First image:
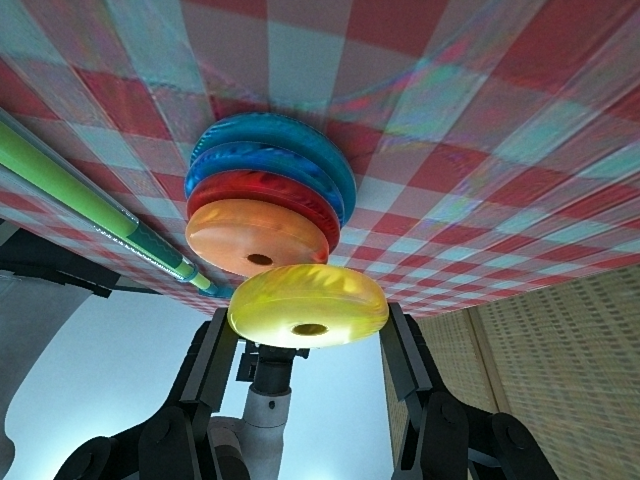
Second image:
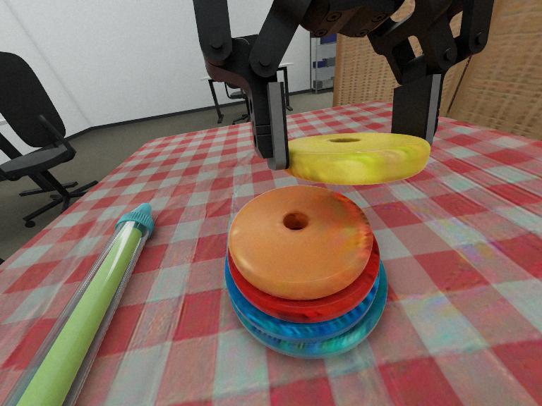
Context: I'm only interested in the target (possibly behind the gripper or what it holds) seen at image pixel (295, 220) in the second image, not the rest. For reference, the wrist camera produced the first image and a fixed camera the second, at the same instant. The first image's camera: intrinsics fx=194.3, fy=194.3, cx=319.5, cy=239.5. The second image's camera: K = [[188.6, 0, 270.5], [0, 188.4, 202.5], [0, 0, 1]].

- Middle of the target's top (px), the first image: (260, 260)
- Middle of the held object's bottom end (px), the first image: (309, 302)
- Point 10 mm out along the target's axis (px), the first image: (256, 275)
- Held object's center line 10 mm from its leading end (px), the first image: (309, 321)
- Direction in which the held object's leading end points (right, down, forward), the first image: [-0.04, -0.74, 0.67]
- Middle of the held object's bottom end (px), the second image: (343, 165)
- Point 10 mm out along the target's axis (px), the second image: (295, 208)
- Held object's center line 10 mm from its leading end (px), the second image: (344, 147)
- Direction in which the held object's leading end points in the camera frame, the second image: [0.08, 0.90, 0.42]
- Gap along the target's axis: 25.5 mm
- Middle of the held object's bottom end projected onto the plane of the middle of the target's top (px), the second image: (339, 198)
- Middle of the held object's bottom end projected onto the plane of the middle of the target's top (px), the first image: (314, 259)
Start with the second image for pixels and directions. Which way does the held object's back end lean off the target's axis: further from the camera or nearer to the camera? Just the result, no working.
Further
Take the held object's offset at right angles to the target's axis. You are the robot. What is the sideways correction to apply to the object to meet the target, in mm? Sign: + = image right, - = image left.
-27.4 mm
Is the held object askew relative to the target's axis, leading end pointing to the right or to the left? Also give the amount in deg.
Left, 0.3 degrees
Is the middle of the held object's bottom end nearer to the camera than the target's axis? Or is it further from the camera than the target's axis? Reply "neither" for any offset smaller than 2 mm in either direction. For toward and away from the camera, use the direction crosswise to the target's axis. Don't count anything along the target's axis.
Further
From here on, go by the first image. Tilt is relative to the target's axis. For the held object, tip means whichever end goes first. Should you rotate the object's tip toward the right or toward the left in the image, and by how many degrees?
Toward the right, 3.6°
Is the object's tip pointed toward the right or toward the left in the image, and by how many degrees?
Toward the left, 3.6°
